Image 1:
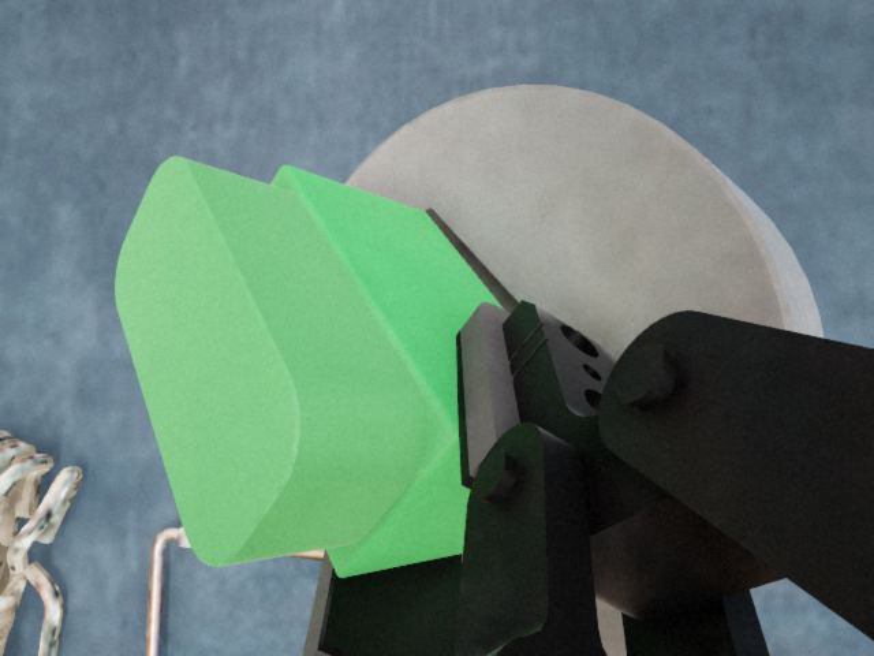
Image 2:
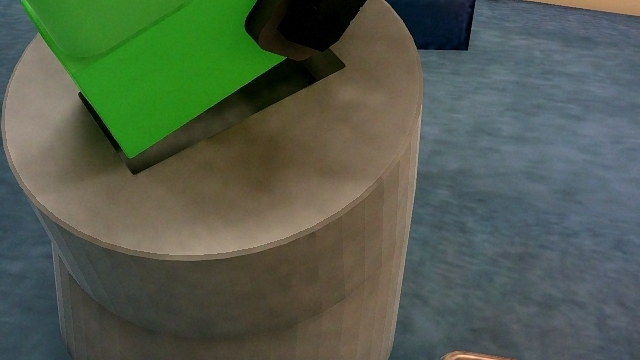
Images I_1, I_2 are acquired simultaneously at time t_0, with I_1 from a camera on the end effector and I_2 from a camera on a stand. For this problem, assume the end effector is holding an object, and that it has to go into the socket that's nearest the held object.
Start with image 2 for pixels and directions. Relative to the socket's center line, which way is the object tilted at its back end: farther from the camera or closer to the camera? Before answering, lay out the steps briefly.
If it were straight, the object would be seen about 46° from end-on
It's seen about 43° from end-on
Its back end leans 46 - 43 = 3° closer to the camera, so its leading end points farther from the camera
Answer: Closer
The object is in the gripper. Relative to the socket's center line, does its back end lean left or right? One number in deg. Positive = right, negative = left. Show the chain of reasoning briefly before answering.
Leading end at (201,62)
20 mm back along its center line: (178,13)
If it were straight, that would be at (188,6)
The difference has a component of 11.5 px left
At about 3.94 px/mm, that's 11.5 / 3.94 = 2.9 mm
Its back end leans asin(2.9 / 20) = 8° that way, so its leading end points right
Answer: -8
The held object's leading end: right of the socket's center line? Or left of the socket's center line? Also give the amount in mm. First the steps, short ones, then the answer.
Leading end at (201,62), socket at (212,79)
Gap along the axis ≈ 6.1 mm
Pushed straight in, it lands at (204,78)
Its miss has a component of 7.1 px left
Scale that way ≈ 3.57 px/mm
Offset = 7.1 / 3.57 = 2.0 mm
Answer: Left, 2.0 mm
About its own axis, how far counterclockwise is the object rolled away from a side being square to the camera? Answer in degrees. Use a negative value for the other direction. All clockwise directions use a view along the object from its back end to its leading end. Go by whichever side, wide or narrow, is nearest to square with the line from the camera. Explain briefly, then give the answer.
Across its leading end, its midline runs from (103,124) to (294,3)
Square to the camera, that would run from (95,109) to (304,16)
So it's rolled about 11° counterclockwise
Answer: +11
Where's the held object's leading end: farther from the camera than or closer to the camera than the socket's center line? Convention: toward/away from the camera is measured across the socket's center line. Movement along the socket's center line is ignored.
Farther
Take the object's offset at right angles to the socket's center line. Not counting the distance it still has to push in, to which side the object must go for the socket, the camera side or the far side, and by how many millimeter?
To the camera side, 1.2 mm.
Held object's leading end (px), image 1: (457,364)
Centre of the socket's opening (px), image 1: (473,374)
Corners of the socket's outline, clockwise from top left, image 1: (429,205), (652,444), (523,564), (345,325)
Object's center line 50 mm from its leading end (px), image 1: (226,337)
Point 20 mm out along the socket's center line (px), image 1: (413,379)
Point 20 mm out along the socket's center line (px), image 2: (201,26)
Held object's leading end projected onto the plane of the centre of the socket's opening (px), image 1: (474,363)
